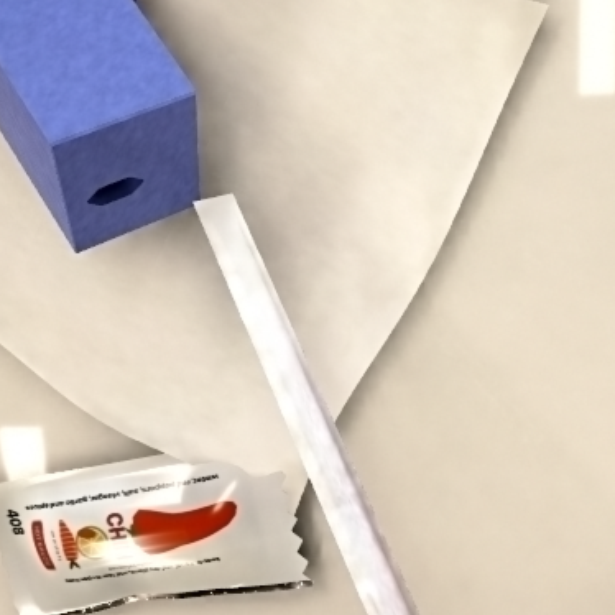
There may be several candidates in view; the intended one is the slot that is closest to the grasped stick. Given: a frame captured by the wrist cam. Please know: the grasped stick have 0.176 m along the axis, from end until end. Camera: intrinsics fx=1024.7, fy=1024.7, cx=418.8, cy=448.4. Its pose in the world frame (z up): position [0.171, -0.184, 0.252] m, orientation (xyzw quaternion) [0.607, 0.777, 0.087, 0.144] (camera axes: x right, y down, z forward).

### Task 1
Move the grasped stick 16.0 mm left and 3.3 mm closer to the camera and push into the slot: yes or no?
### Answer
No. Tilt the grasped stick's rear end 9° right and 5° farther from the camera, pivoting on its leading end. Then make that move, and guide it straight in.
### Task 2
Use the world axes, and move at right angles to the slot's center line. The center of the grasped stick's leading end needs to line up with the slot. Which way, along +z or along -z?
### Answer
+z
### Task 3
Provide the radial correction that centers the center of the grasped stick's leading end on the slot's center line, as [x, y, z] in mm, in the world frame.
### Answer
[8.9, -11.0, 8.2]
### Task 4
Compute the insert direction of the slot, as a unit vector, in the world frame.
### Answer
[-0.52, -0.74, -0.43]
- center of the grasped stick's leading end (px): (213, 197)
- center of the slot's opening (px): (115, 191)
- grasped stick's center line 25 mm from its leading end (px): (254, 293)
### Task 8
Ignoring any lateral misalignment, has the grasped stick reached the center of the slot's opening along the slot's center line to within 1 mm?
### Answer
no
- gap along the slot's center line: 11.3 mm
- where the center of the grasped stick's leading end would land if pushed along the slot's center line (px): (186, 158)
